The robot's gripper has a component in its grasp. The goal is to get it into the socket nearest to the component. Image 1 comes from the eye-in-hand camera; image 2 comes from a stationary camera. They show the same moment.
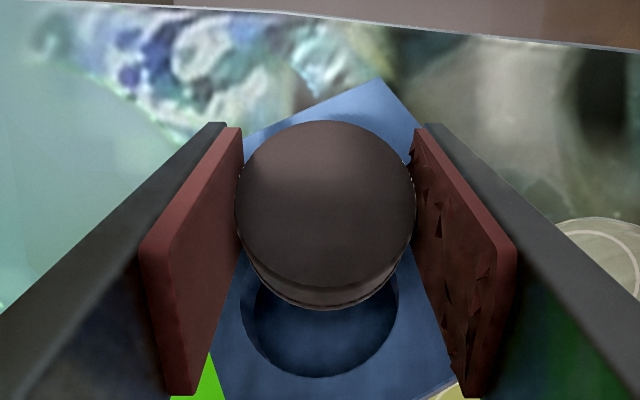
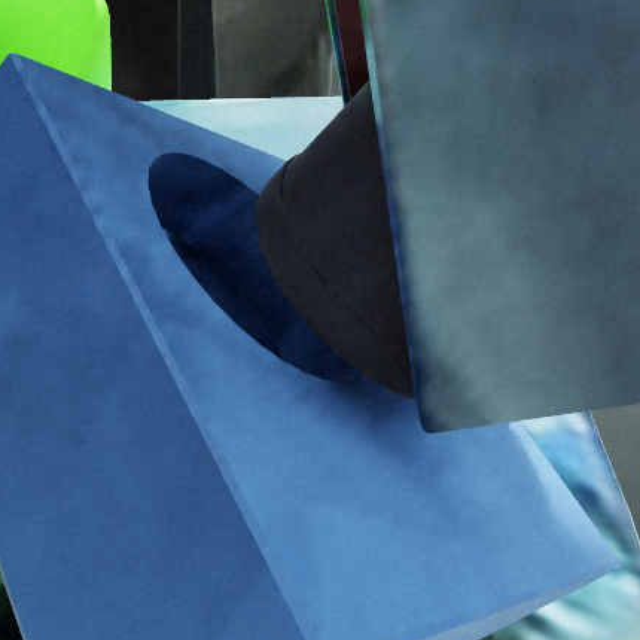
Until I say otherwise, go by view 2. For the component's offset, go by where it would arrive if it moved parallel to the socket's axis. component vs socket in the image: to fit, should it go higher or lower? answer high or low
high
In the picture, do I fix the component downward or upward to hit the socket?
Fix it upward in the picture.
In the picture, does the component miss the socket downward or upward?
It misses downward in the picture.
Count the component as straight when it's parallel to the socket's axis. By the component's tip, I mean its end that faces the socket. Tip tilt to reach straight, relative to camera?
10° toward the camera.
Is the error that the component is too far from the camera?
Yes
